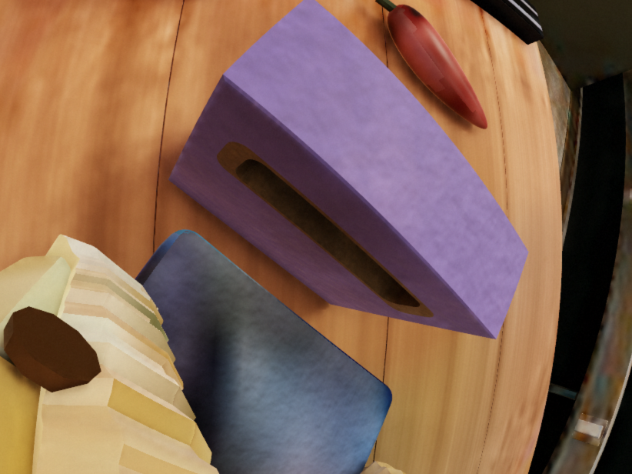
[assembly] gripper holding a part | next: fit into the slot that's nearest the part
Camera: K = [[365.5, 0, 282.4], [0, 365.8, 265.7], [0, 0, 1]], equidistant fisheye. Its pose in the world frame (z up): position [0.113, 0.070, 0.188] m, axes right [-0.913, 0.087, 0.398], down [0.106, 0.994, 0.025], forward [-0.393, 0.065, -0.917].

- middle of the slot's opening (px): (334, 242)
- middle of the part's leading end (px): (295, 322)
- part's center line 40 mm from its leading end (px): (222, 457)
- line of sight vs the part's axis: 70°
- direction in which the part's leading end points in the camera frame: [0.45, -0.77, 0.46]
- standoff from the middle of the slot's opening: 34.1 mm
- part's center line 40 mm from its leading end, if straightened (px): (215, 445)
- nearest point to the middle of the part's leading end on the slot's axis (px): (283, 323)
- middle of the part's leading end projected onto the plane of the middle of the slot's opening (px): (357, 222)
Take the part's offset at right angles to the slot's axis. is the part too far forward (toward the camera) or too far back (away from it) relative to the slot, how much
too far forward, 25.5 mm
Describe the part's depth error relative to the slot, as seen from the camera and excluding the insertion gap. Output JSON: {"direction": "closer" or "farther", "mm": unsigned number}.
{"direction": "closer", "mm": 25.5}
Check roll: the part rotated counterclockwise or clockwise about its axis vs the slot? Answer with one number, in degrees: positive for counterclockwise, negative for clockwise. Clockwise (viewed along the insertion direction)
-1
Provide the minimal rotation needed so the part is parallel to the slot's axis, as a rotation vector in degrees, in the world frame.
[-11, 10, 3]
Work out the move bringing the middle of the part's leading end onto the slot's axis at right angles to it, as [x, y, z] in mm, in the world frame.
[-6.4, 5.6, -24.2]
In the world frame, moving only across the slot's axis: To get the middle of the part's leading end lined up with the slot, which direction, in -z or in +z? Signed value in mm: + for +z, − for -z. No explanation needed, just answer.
-24.2
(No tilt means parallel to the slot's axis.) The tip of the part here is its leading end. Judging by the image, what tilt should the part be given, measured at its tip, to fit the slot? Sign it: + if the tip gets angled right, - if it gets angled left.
4°
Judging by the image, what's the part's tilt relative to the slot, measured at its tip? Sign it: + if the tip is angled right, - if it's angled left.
-4°
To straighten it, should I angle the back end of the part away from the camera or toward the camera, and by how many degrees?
Away from the camera, 15 degrees
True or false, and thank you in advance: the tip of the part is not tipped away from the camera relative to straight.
False
